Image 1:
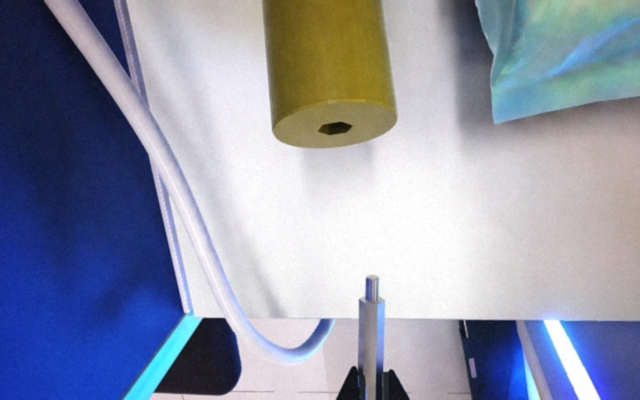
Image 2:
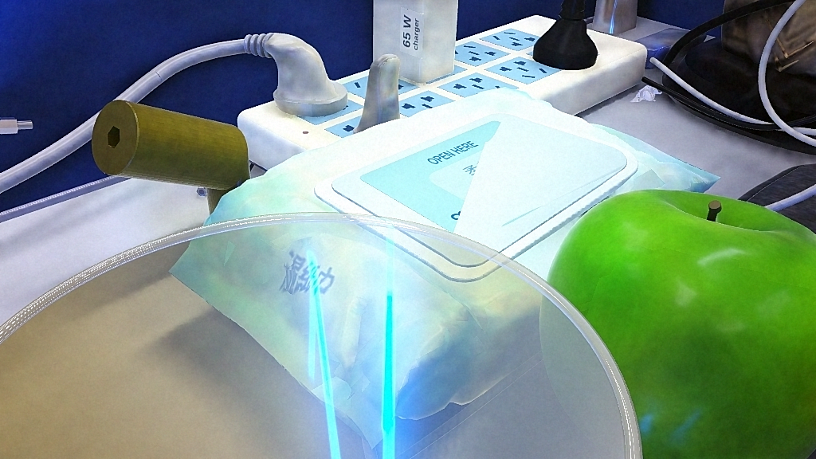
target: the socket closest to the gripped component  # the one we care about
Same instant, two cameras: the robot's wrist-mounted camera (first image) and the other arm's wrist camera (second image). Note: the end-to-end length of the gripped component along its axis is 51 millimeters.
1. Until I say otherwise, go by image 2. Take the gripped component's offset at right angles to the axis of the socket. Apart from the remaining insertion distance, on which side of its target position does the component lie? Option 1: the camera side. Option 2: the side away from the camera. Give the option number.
1
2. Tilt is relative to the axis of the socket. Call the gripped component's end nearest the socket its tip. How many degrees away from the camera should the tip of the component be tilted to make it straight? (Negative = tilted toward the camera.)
12°
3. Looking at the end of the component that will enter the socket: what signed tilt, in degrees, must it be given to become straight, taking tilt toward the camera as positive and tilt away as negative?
-12°
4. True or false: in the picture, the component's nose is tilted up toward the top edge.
True
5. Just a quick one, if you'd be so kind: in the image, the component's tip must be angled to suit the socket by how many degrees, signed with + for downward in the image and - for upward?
+13°
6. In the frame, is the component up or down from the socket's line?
It's down from the line in the frame.
